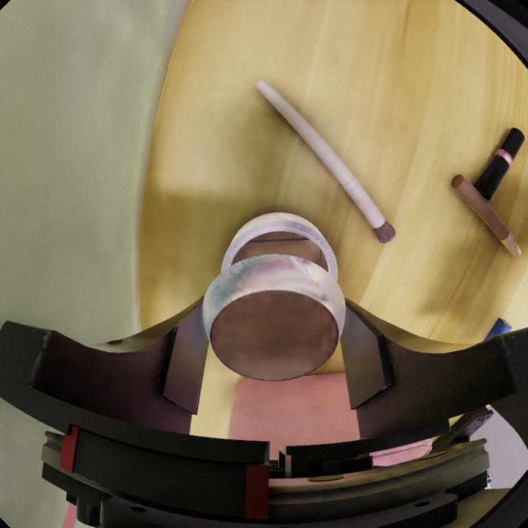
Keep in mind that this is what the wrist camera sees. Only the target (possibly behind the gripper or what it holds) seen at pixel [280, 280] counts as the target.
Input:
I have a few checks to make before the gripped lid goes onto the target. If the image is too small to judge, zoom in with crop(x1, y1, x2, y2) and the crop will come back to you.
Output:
crop(130, 160, 390, 420)
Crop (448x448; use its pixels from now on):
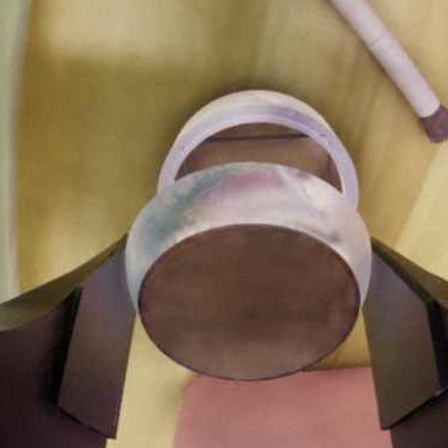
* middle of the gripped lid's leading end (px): (248, 275)
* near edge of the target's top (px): (255, 116)
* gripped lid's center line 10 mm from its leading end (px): (248, 298)
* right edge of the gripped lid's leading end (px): (370, 268)
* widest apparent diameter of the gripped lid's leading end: 247 px
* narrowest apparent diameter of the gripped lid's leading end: 191 px
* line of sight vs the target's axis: 28 degrees
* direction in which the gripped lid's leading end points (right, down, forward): [0.02, -0.47, 0.88]
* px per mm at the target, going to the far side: 2.4
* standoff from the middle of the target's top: 34.1 mm
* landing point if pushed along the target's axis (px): (247, 219)
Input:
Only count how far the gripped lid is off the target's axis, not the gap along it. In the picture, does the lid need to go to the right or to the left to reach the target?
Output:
It needs to go to the right.
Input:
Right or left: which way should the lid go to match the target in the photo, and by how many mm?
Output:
Right, 4.1 mm
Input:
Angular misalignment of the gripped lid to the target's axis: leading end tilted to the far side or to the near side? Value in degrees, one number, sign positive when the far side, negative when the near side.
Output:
-3
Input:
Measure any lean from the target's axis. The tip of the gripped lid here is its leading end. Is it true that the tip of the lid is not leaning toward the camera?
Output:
No
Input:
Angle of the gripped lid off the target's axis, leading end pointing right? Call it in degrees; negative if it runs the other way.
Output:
0
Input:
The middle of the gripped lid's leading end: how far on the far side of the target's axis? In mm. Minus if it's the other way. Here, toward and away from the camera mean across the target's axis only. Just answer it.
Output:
4.9
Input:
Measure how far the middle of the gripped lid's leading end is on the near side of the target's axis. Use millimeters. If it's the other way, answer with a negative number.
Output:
-4.9
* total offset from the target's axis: 6.4 mm
